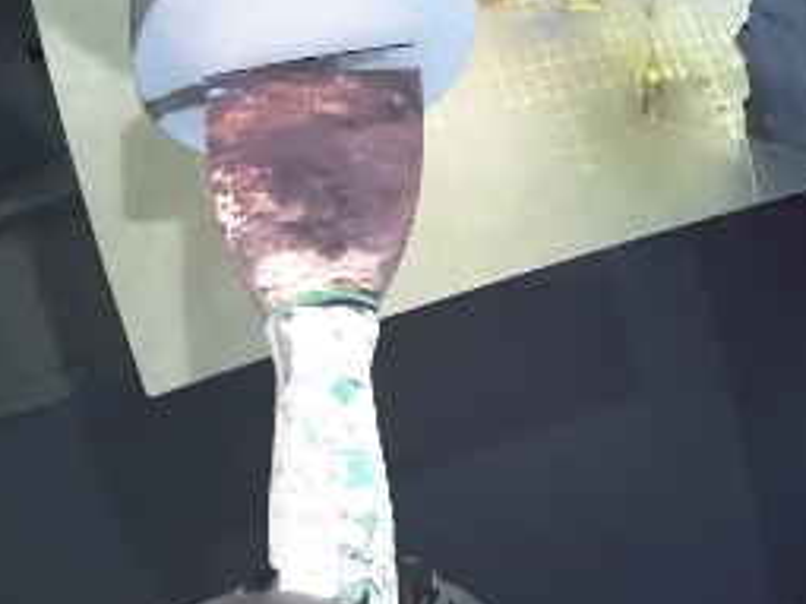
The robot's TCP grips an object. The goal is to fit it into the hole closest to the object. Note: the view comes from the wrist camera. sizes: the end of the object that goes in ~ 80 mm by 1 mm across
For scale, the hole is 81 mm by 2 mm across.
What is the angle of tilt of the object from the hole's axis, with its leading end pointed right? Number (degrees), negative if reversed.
+9
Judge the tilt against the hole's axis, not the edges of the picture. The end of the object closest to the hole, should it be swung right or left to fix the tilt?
It should be swung left.
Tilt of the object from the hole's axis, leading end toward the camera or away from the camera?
away
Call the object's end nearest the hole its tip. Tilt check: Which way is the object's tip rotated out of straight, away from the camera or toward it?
The tip is rotated 5° away from the camera.
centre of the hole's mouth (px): (309, 58)
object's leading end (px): (312, 72)
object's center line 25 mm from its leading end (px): (314, 119)
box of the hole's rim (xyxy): [203, 43, 414, 79]
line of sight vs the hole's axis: 46°
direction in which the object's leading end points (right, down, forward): [-0.07, -0.93, 0.35]
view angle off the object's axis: 43°
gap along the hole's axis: 0.0070 m
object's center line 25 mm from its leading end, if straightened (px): (326, 120)
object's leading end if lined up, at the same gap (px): (313, 71)
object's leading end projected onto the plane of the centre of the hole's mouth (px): (309, 59)
